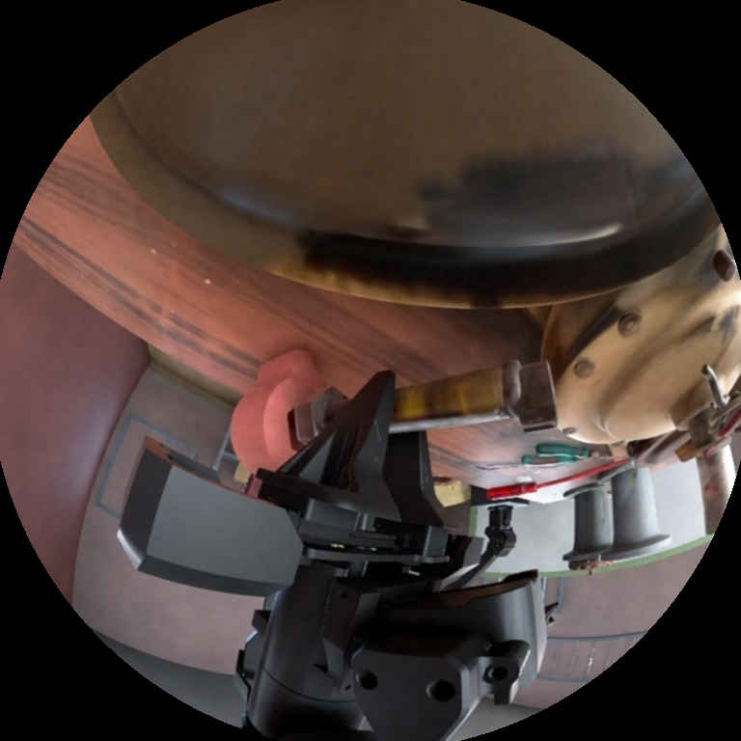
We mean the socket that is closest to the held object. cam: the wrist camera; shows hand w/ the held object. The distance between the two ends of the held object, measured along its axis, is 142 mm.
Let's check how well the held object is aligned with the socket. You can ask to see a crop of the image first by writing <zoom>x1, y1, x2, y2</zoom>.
<zoom>170, 310, 510, 650</zoom>
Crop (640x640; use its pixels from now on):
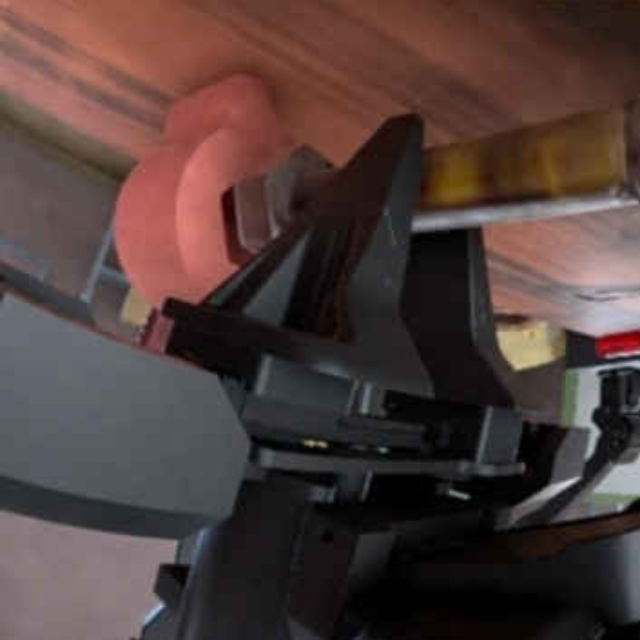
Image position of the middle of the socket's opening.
(266, 223)
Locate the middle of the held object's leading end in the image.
(277, 211)
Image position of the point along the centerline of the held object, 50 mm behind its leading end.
(385, 196)
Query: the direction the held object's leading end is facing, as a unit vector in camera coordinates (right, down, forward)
[-0.76, 0.22, 0.61]
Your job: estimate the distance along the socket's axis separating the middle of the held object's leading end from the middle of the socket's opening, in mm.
4.0 mm
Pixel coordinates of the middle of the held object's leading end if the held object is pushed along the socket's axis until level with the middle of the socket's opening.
(270, 212)
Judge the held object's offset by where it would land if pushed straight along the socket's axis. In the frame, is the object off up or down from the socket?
up
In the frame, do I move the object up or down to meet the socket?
down
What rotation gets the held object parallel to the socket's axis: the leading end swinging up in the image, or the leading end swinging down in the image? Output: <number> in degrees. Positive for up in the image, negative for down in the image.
-1
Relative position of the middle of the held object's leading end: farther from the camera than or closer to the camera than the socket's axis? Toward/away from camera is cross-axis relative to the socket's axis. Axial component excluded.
Farther
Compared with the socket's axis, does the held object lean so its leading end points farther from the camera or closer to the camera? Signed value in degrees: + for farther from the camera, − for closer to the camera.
+4
